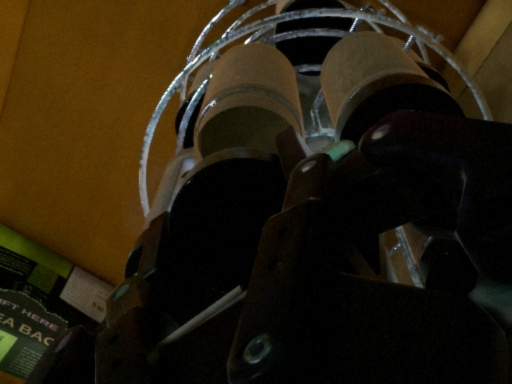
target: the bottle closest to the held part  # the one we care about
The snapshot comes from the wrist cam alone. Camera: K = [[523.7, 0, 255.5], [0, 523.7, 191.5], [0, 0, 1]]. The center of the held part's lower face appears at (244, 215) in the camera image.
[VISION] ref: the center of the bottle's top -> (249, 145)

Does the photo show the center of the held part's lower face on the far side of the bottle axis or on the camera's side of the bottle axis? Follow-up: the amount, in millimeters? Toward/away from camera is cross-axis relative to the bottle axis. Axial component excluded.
far side, 7.8 mm
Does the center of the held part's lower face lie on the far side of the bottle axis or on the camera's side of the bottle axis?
far side
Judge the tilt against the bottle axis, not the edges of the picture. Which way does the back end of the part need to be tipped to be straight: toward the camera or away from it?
The back end needs to be tipped away from the camera.
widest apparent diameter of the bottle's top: 99 px
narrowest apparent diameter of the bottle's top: 90 px
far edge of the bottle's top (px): (245, 188)
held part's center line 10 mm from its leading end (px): (243, 228)
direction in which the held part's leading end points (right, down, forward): [0.00, -0.34, 0.94]
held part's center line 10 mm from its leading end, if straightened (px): (243, 232)
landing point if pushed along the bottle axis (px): (248, 163)
